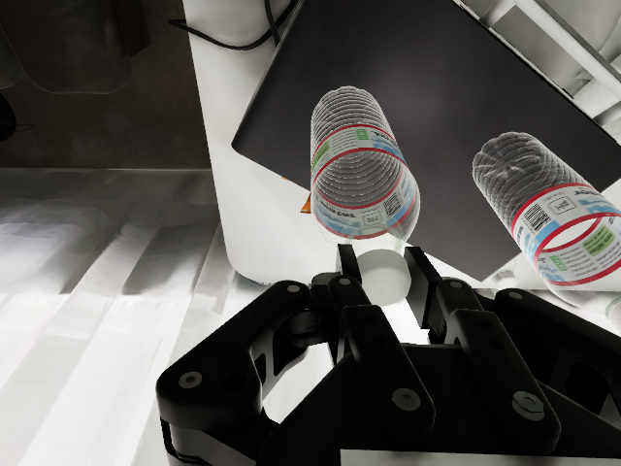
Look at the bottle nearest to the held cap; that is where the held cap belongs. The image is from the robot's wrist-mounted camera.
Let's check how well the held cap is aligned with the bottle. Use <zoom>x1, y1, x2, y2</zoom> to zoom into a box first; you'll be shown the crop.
<zoom>310, 190, 440, 320</zoom>
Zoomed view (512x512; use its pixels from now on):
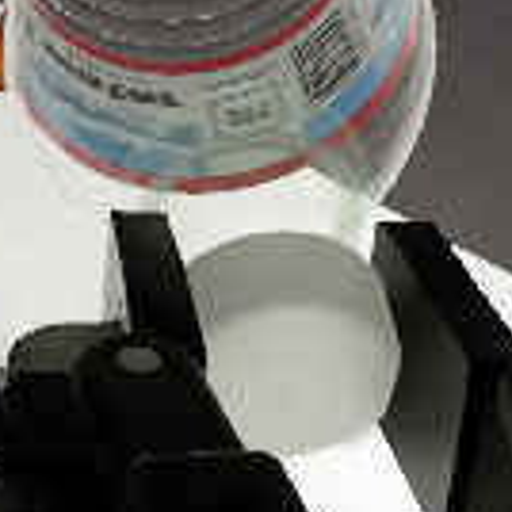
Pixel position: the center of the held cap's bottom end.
(270, 317)
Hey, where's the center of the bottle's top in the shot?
(250, 225)
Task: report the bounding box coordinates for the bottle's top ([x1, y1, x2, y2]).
[138, 135, 365, 306]
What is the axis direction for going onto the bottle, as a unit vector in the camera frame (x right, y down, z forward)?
[0.01, -0.62, 0.79]
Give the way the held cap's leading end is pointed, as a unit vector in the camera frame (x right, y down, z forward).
[0.01, -0.61, 0.79]
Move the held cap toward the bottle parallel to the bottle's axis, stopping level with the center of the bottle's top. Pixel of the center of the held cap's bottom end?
(255, 244)
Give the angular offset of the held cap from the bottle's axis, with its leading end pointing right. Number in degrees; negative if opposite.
0
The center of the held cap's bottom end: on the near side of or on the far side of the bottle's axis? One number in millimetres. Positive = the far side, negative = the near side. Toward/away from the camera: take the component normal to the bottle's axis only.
3.5
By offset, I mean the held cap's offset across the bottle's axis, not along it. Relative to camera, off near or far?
Far
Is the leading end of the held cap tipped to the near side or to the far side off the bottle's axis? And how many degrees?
0°
